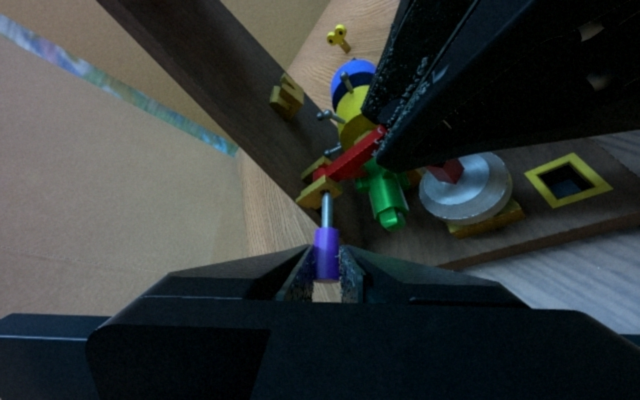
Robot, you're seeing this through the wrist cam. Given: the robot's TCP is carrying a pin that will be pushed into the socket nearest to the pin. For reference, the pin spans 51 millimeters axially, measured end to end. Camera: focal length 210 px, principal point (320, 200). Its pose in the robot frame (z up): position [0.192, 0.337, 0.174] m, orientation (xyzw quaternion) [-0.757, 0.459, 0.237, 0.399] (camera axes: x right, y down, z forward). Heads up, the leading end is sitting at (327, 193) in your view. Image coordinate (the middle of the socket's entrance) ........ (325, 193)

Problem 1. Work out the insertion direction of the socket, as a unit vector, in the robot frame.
[0.70, 0.72, 0.00]
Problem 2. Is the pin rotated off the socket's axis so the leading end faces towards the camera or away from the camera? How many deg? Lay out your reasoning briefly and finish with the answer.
If it were straight, the pin would be seen about 52° from end-on
It's seen about 58° from end-on
Its tail end leans 58 - 52 = 6° away from the camera, so its leading end points towards the camera
So: Towards, 6°
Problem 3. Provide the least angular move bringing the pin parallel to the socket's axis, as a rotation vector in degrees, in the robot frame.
[-1, 1, 7]
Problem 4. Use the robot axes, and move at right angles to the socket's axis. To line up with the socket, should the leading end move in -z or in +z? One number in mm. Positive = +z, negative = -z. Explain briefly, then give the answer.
Move right ≈ -1.5 mm, along [0.53, -0.51, -0.68]
Move away from the camera ≈ 2.2 mm, along [-0.49, 0.47, -0.73]
z: -1.5 × -0.68 + 2.2 × -0.73 = -0.6 mm
So: -0.6
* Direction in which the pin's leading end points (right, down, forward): [0.03, -0.86, 0.51]
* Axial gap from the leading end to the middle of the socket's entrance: 1.8 mm
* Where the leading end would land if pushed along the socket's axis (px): (327, 191)
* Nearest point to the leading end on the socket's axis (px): (325, 195)
